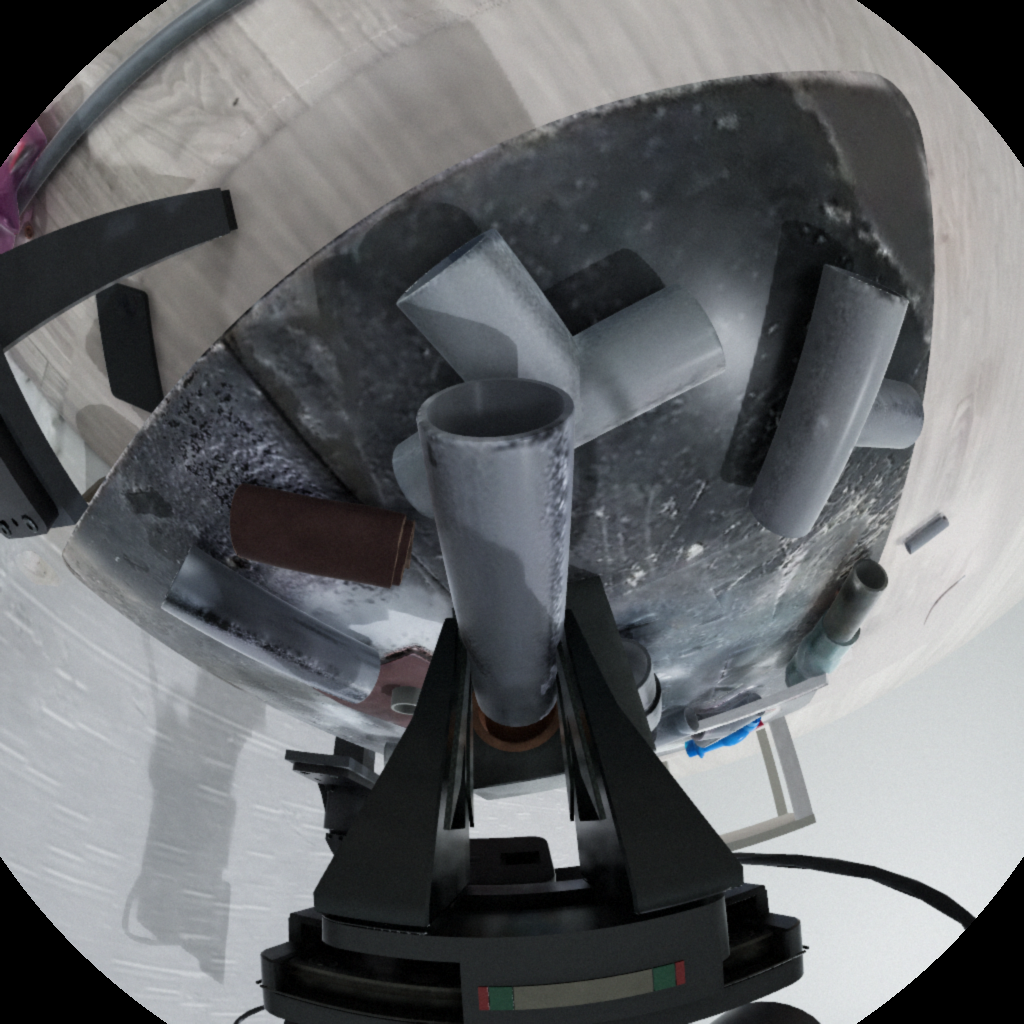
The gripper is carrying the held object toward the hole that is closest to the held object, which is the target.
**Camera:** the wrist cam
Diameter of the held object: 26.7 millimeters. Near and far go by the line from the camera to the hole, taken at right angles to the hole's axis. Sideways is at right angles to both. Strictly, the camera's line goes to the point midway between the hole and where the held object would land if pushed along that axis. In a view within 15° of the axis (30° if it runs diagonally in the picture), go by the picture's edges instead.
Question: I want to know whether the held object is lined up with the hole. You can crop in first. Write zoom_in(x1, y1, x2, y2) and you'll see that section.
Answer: zoom_in(310, 420, 670, 780)
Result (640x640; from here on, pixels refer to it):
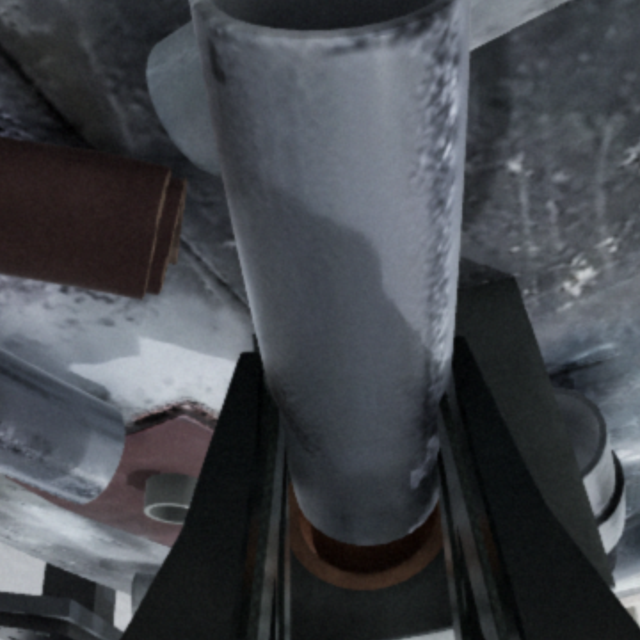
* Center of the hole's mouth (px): [367, 507]
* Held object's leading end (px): [367, 480]
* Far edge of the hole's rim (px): [340, 452]
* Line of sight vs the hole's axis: 22°
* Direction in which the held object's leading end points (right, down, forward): [0.04, 0.78, 0.62]
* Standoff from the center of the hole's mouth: 15 mm
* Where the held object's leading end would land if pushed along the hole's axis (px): [380, 507]
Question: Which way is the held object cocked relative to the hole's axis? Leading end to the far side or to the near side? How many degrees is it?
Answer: Near side, 2°
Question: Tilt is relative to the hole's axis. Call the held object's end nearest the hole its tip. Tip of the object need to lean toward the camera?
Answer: No
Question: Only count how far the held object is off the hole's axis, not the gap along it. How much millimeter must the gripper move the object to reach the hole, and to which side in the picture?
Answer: 2 mm to the left
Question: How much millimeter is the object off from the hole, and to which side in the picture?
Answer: 2 mm to the right
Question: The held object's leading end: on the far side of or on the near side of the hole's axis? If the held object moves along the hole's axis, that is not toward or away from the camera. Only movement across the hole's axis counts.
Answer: Near side
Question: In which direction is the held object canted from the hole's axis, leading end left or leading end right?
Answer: Left
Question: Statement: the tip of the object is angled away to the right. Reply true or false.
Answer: false
